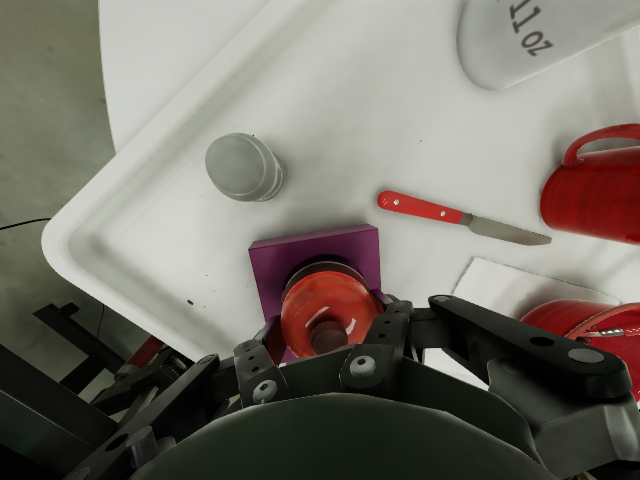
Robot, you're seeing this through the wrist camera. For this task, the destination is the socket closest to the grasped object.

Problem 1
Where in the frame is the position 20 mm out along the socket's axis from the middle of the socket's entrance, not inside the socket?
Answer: (329, 307)
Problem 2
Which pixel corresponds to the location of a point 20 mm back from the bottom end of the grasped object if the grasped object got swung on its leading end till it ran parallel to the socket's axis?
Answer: (331, 321)
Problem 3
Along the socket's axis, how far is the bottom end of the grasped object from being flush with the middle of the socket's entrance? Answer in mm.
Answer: 15.9 mm
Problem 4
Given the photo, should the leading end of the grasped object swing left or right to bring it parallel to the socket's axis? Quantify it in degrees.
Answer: left, 5 deg
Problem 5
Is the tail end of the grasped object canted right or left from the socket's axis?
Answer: left
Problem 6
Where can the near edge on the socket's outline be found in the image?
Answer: (313, 256)
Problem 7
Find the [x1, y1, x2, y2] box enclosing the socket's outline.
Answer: [281, 254, 366, 331]
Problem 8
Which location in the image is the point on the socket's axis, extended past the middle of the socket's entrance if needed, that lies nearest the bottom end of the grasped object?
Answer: (328, 304)
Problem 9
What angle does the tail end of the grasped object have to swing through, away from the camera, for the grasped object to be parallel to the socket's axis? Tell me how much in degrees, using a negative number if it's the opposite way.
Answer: 9
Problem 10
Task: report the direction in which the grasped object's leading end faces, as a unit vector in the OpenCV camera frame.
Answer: [-0.01, -0.12, 0.99]
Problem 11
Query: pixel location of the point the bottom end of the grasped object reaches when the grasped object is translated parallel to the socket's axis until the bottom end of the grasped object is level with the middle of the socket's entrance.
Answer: (323, 294)
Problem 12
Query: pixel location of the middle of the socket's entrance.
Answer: (325, 294)
